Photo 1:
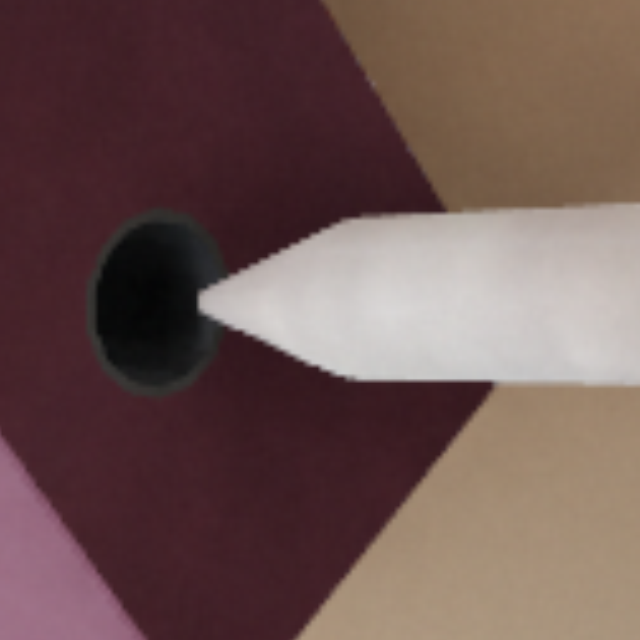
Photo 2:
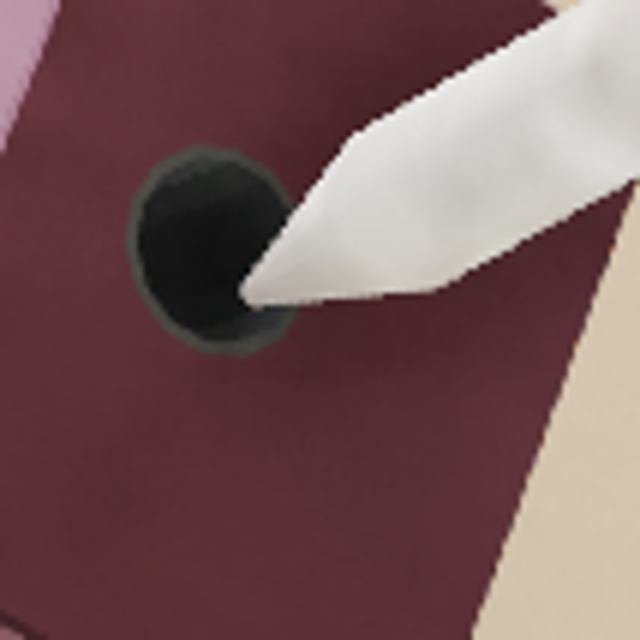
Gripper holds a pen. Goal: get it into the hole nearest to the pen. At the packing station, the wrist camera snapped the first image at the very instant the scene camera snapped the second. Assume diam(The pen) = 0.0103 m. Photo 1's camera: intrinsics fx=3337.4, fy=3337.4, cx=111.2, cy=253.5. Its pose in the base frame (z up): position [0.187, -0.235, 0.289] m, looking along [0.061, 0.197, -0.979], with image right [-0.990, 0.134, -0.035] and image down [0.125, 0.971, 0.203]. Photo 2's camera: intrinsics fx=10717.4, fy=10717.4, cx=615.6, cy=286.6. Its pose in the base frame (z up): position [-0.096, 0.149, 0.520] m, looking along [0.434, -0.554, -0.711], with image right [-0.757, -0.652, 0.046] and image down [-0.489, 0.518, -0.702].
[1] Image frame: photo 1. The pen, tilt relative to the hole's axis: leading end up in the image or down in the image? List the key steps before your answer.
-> Leading end at [202, 301]
30 mm back along its center line: [494, 296]
If it were straight, that would be at [529, 340]
The difference has a component of 38.9 px up in the image
At about 16.6 px/mm, that's 38.9 / 16.6 = 2.3 mm
Its rear end leans asin(2.3 / 30) = 4° that way, so its leading end points down in the image
Final answer: Down
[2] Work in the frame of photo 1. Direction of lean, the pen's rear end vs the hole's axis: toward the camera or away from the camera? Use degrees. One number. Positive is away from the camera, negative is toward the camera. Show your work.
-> If it were straight, the pen would be seen about 42° from end-on
It's seen about 36° from end-on
Its rear end leans 42 - 36 = 6° toward the camera, so its leading end points away from the camera
Final answer: -6
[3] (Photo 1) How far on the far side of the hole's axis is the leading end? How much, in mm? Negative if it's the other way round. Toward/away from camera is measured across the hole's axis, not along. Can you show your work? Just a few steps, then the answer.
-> Photo 1: leading end at [202, 301], hole at [159, 303]
Photo 2: leading end at [248, 296], hole at [219, 250]
Let g be the gap along the axis, d the offset away from photo 1's camera, and s the offset downward in photo 1
s ≈ -0.4 mm
In photo 1 it looks 2.9 mm out along the axis: 0.65 g + 0.76 d = 2.9
In photo 2 it looks 3.1 mm across the axis (down is positive): 1.0 d - 0.08 s = 3.1
Solving: g = 0.9 mm, d = 3.1 mm
Final answer: 3.1
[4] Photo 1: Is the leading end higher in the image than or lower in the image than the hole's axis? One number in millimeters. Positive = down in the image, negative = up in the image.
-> -0.4
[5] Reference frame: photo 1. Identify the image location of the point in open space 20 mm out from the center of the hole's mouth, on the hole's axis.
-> [367, 328]
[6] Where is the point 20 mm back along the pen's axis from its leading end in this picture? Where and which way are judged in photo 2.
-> [436, 188]
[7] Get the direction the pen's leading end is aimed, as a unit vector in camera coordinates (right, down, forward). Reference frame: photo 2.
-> [-0.57, 0.31, 0.76]
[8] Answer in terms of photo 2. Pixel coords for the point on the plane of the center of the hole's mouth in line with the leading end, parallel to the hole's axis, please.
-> [240, 299]
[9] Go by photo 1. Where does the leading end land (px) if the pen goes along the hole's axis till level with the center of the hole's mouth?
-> [194, 300]
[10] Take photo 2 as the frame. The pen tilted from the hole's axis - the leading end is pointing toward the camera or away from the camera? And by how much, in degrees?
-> Toward, 5°
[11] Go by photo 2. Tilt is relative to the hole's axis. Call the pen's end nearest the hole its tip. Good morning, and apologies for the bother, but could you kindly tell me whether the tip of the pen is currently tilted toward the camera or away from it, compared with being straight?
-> Toward
